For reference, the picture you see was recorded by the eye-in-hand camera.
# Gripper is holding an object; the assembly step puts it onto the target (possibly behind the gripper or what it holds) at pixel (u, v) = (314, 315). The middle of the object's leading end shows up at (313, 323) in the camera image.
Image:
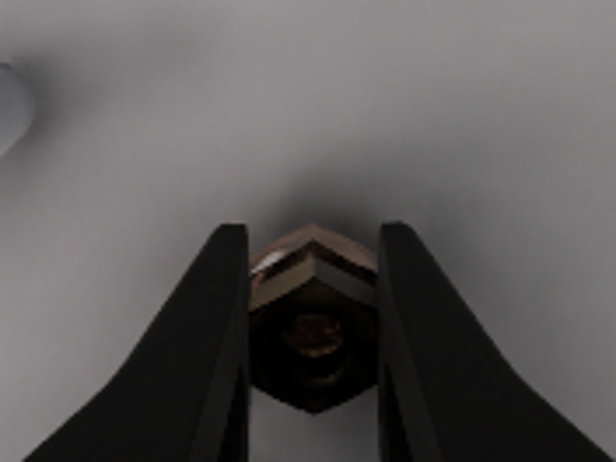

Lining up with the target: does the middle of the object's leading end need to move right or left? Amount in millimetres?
0 mm
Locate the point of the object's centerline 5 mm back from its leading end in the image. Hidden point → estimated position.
(313, 342)
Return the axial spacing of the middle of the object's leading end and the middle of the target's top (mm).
1 mm
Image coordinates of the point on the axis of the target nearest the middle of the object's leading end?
(314, 320)
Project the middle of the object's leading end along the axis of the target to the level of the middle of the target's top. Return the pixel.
(313, 318)
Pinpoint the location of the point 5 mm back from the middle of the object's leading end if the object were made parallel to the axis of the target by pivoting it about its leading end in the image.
(314, 342)
